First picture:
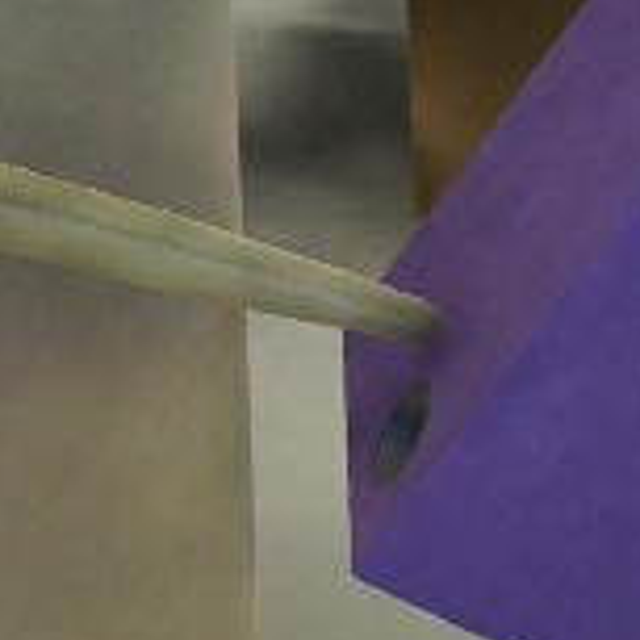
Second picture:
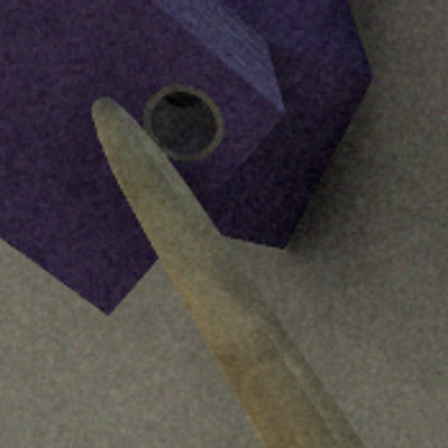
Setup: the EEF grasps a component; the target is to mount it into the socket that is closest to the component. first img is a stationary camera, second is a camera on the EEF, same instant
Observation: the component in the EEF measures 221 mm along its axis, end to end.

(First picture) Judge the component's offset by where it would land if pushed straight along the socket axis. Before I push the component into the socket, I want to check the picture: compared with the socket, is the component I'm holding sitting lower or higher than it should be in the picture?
higher
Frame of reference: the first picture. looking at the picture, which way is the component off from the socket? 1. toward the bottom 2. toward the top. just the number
2
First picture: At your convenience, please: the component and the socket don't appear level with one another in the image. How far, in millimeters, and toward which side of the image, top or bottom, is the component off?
Toward the top, 6.3 mm
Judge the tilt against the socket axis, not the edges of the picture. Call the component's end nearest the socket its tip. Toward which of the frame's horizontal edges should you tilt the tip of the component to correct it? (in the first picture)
Toward the bottom edge
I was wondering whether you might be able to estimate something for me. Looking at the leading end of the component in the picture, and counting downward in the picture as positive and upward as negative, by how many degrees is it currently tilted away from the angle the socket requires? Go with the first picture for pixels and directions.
-11°
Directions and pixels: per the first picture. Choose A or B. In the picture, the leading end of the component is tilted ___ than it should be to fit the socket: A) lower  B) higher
B
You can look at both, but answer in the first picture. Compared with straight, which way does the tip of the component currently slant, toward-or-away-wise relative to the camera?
Toward the camera
